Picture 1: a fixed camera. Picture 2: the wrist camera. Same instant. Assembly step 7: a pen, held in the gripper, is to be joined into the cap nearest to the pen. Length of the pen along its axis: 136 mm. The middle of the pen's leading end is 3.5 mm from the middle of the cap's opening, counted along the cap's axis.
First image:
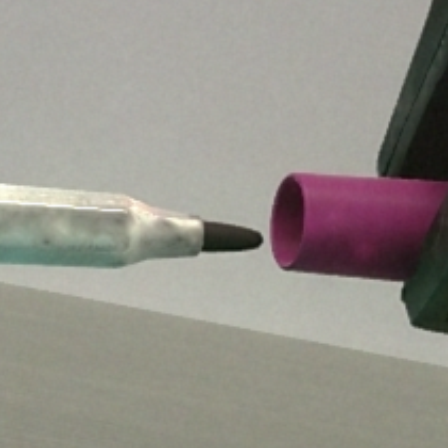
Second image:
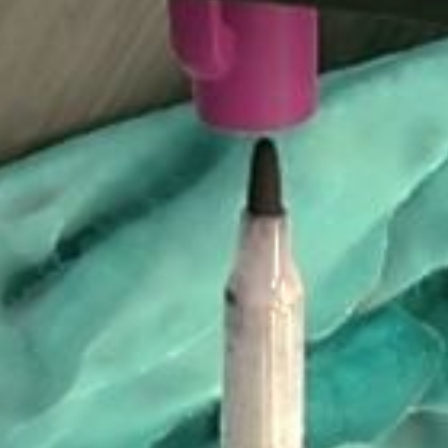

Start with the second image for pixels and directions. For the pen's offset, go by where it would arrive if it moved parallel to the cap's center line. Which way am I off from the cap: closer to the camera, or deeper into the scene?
Deeper into the scene.
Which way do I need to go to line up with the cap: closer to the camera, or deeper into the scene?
Closer to the camera.
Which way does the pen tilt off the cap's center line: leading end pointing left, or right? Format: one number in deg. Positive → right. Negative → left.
+3
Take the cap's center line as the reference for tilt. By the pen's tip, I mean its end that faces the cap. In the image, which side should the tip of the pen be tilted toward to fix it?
Left
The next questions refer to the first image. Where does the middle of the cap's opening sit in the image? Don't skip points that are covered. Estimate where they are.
[287, 221]
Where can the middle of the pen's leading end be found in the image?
[262, 240]
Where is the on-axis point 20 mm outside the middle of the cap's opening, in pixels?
[115, 207]
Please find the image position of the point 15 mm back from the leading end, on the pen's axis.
[130, 232]
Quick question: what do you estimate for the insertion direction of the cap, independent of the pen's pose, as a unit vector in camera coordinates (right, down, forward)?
[0.93, 0.08, 0.36]
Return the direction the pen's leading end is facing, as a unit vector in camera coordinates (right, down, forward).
[0.95, 0.06, 0.31]
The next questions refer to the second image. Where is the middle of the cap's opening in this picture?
[256, 113]
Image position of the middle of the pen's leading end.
[265, 137]
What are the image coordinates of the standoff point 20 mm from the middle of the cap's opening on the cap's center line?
[266, 307]
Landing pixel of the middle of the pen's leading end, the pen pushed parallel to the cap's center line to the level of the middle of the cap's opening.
[263, 102]
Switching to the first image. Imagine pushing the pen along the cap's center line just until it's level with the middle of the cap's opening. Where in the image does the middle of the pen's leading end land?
[292, 242]
